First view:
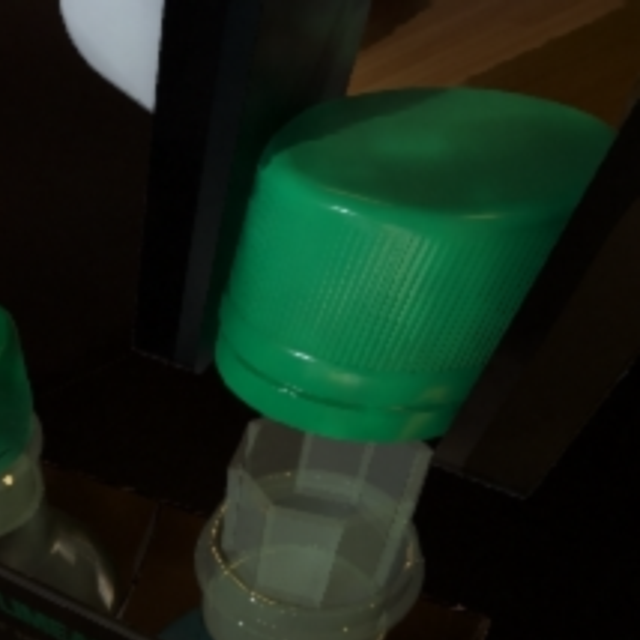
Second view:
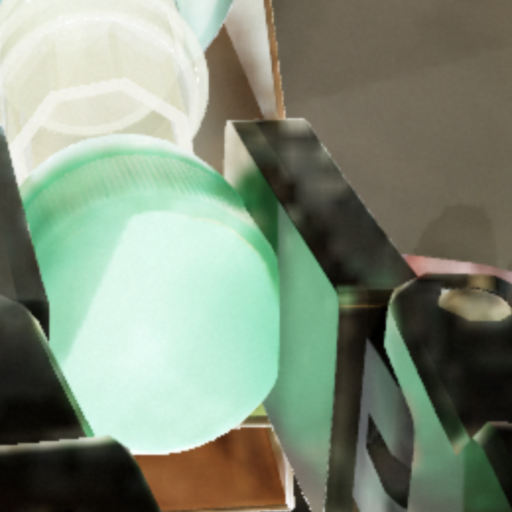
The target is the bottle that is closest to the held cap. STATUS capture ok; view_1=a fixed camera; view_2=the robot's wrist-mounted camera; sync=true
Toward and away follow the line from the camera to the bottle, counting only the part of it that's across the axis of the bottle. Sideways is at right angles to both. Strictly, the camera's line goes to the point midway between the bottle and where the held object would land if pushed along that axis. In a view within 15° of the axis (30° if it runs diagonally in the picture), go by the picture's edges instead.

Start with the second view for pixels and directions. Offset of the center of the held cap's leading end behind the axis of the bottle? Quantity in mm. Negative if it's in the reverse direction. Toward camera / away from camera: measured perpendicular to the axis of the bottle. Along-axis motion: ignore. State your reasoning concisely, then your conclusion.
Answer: The second view: leading end at (119, 253), bottle at (103, 164)
The first view: leading end at (350, 360), bottle at (326, 460)
Let g be the gap along the axis, d the offset away from the second view's camera, and s the offset to the right in the second view
s ≈ 0.2 mm
In the second view it looks 8.9 mm out along the axis: 0.45 g + 0.89 d = 8.9
In the first view it looks 9.6 mm out along the axis: 0.68 g - 0.72 d - 0.1 s = 9.6
Solving: g = 16.1 mm, d = 1.9 mm
So: 1.9
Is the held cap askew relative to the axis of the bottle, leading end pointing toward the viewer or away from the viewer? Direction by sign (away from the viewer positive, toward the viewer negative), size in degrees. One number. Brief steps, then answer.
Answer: If it were straight, the held cap would be seen about 30° from end-on
It's seen about 22° from end-on
Its back end leans 30 - 22 = 8° toward the viewer, so its leading end points away from the viewer
So: 8
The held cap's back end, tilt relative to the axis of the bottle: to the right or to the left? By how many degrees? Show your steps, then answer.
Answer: Leading end at (119, 253)
10 mm back along its center line: (136, 290)
If it were straight, that would be at (127, 306)
The difference has a component of 11.1 px to the right
At about 10.92 px/mm, that's 11.1 / 10.92 = 1.0 mm
Its back end leans asin(1.0 / 10) = 6° that way, so its leading end points to the left
So: right, 6 degrees
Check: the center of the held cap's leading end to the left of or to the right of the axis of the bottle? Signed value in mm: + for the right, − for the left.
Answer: 0.2
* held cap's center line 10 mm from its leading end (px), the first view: (390, 261)
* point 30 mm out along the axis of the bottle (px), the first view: (385, 214)
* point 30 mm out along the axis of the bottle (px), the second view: (125, 311)
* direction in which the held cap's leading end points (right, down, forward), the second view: [-0.01, -0.23, 0.97]
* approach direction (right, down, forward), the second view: [0.07, -0.39, 0.92]
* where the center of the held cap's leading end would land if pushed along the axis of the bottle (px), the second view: (108, 179)
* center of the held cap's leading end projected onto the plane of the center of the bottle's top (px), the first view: (323, 472)
